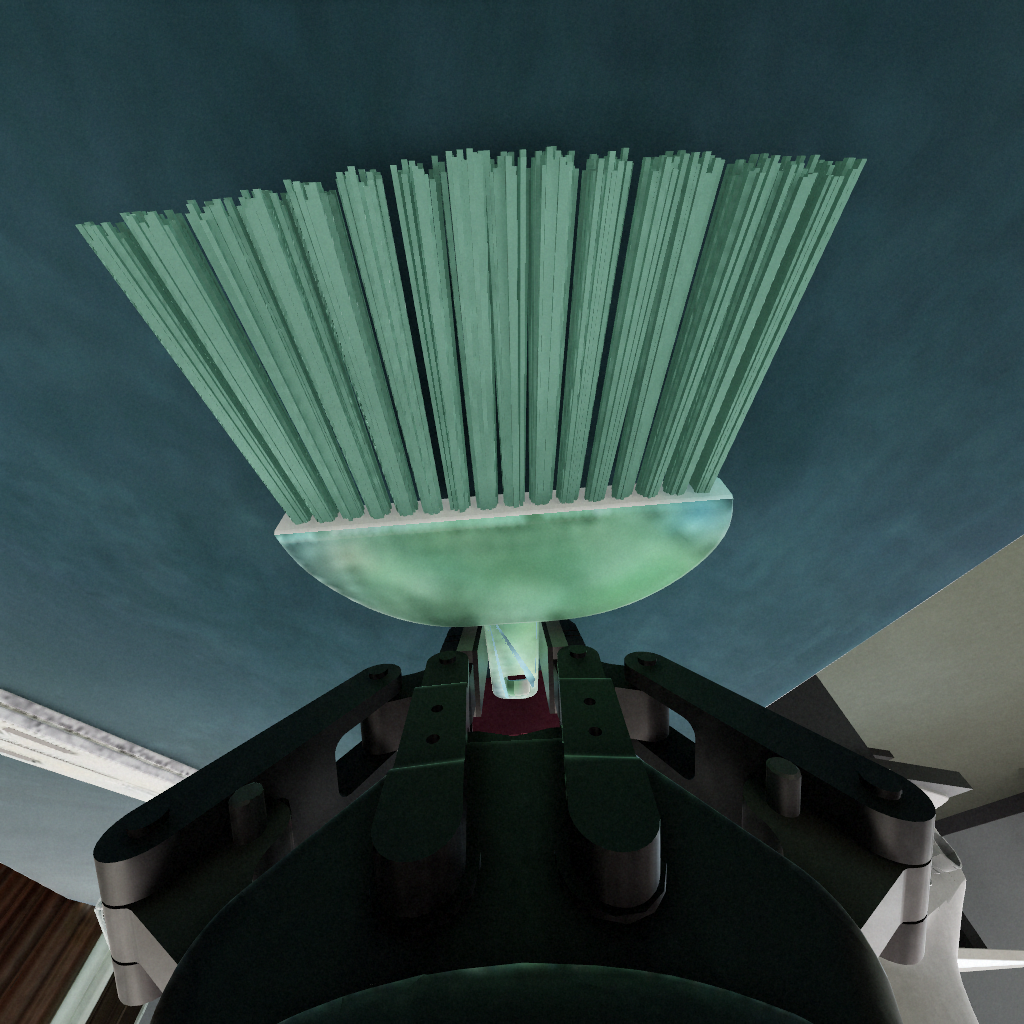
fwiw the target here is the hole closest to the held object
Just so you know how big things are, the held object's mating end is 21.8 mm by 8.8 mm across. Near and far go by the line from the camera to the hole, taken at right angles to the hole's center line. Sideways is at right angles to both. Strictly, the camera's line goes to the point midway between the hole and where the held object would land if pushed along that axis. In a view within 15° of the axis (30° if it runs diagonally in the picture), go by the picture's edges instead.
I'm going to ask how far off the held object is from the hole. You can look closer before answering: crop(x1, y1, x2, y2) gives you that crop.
crop(330, 560, 620, 850)
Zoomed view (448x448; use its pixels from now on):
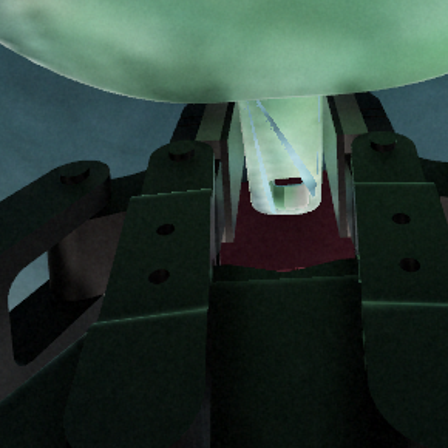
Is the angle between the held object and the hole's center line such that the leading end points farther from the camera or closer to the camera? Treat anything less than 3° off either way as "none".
farther
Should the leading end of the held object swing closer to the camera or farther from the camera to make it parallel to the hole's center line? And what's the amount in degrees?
11° closer
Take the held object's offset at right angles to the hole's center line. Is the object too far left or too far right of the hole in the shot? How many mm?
Right, 17.0 mm
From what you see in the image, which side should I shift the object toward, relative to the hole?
The left
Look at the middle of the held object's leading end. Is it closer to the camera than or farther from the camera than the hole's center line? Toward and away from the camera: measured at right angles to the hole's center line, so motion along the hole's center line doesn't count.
farther
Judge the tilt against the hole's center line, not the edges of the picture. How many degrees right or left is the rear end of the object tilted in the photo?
7° right.
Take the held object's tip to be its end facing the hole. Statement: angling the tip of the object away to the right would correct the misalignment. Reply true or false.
true
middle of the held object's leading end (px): [287, 202]
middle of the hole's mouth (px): [273, 292]
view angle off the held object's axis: 22°
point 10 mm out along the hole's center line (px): [266, 279]
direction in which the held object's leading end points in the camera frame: [0.03, 0.74, 0.67]
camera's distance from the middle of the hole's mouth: 23.6 cm
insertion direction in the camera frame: [0.22, 0.79, 0.57]
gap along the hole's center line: 35.5 mm
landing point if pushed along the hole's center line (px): [308, 252]
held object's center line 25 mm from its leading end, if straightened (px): [269, 159]
